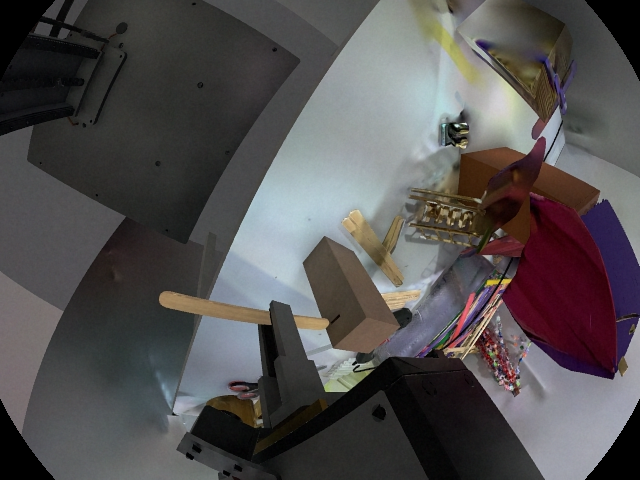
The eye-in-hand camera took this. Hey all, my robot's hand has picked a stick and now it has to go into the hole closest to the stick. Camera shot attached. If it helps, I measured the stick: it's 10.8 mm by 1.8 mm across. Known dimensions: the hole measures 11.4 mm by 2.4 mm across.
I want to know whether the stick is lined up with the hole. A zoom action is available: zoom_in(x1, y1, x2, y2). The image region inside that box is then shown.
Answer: zoom_in(270, 270, 370, 370)
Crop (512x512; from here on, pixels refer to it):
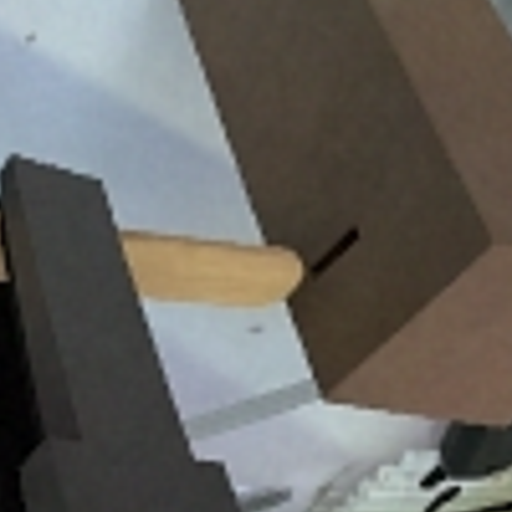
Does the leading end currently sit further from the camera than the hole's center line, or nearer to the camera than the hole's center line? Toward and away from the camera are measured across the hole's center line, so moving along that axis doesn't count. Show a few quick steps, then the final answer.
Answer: Leading end at (296, 281), hole at (334, 253)
Gap along the axis ≈ 2.7 mm
Pushed straight in, it lands at (309, 284)
Its miss has a component of 16.2 px further from the camera
Scale that way ≈ 4.3 px/mm
Offset = 16.2 / 4.3 = 3.8 mm
Final answer: further
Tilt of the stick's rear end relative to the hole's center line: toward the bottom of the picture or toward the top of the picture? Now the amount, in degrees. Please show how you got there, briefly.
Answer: Leading end at (296, 281)
50 mm back along its center line: (12, 250)
If it were straight, that would be at (14, 203)
The difference has a component of 44.9 px toward the bottom of the picture
At about 7.53 px/mm, that's 44.9 / 7.53 = 6.0 mm
Its rear end leans asin(6.0 / 50) = 7° that way, so its leading end points toward the top of the picture
Final answer: down, 7 degrees
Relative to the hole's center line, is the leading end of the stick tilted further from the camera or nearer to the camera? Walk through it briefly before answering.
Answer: If it were straight, the stick would be seen about 50° from end-on
It's seen about 47° from end-on
Its rear end leans 50 - 47 = 3° nearer to the camera, so its leading end points further from the camera
Final answer: further
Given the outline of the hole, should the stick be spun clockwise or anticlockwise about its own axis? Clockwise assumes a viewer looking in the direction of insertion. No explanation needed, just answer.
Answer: clockwise
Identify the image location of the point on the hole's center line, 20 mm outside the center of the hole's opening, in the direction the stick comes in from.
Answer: (233, 225)
